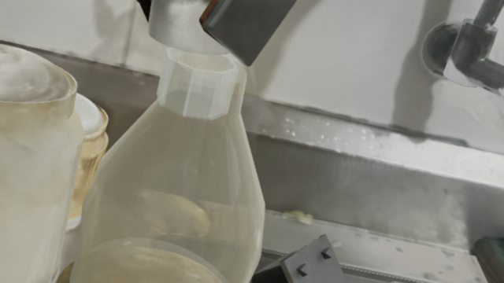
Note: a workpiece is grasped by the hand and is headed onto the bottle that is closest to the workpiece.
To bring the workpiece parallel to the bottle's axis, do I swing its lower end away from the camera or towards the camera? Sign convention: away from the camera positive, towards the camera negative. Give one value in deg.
-1
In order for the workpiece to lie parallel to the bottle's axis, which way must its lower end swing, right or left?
left
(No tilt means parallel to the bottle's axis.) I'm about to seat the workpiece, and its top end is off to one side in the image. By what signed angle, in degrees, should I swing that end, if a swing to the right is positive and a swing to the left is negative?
3°
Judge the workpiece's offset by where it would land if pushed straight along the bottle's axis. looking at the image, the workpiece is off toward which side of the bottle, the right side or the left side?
the left side
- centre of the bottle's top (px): (202, 58)
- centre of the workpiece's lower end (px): (193, 37)
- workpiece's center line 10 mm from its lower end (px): (199, 7)
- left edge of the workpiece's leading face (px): (147, 28)
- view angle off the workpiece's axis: 72°
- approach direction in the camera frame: [-0.24, 0.88, 0.40]
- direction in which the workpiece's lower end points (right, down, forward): [-0.20, 0.88, 0.43]
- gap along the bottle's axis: 6 mm
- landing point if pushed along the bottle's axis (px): (189, 55)
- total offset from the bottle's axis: 4 mm
